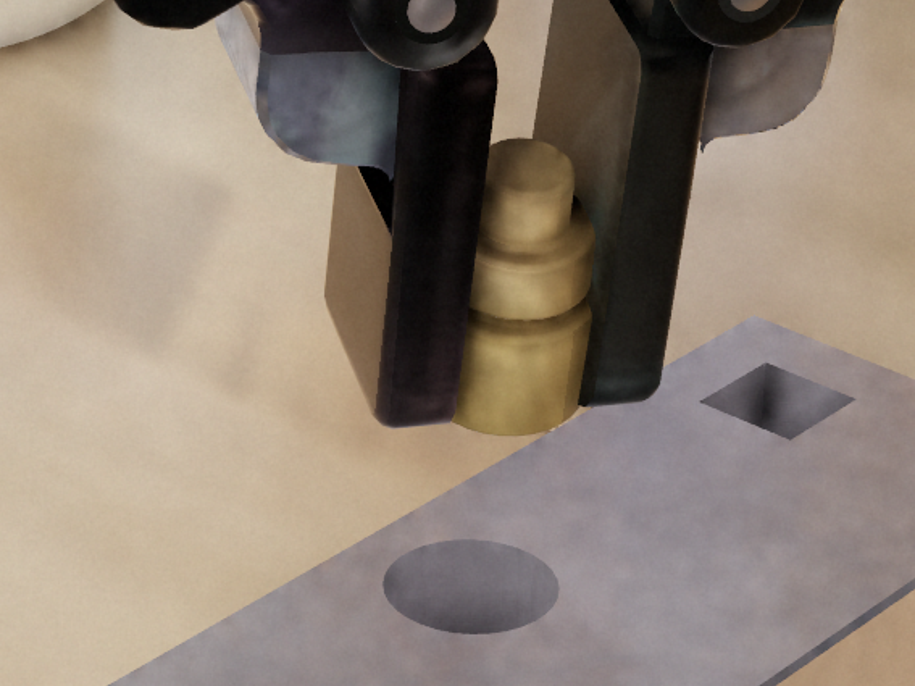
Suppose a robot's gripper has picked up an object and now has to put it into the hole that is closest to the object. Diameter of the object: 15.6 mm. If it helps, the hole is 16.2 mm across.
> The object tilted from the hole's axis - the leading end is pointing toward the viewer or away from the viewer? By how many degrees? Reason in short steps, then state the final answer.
If it were straight, the object would be seen about 61° from end-on
It's seen about 50° from end-on
Its rear end leans 61 - 50 = 11° toward the viewer, so its leading end points away from the viewer
Answer: away, 11 degrees

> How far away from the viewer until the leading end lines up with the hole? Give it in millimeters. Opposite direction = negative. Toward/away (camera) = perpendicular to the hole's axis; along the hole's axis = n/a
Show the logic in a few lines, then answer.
Leading end at [500, 382], hole at [471, 585]
Gap along the axis ≈ 20.4 mm
Pushed straight in, it lands at [493, 577]
Its miss has a component of 8.9 px away from the viewer
Scale that way ≈ 5.78 px/mm
Offset = 8.9 / 5.78 = 1.5 mm
Answer: -1.5

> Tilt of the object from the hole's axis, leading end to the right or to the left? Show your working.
Leading end at [500, 382]
20 mm back along its center line: [523, 204]
If it were straight, that would be at [507, 179]
The difference has a component of 16.8 px to the right
At about 11.64 px/mm, that's 16.8 / 11.64 = 1.4 mm
Its rear end leans asin(1.4 / 20) = 4° that way, so its leading end points to the left
Answer: left
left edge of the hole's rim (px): [381, 583]
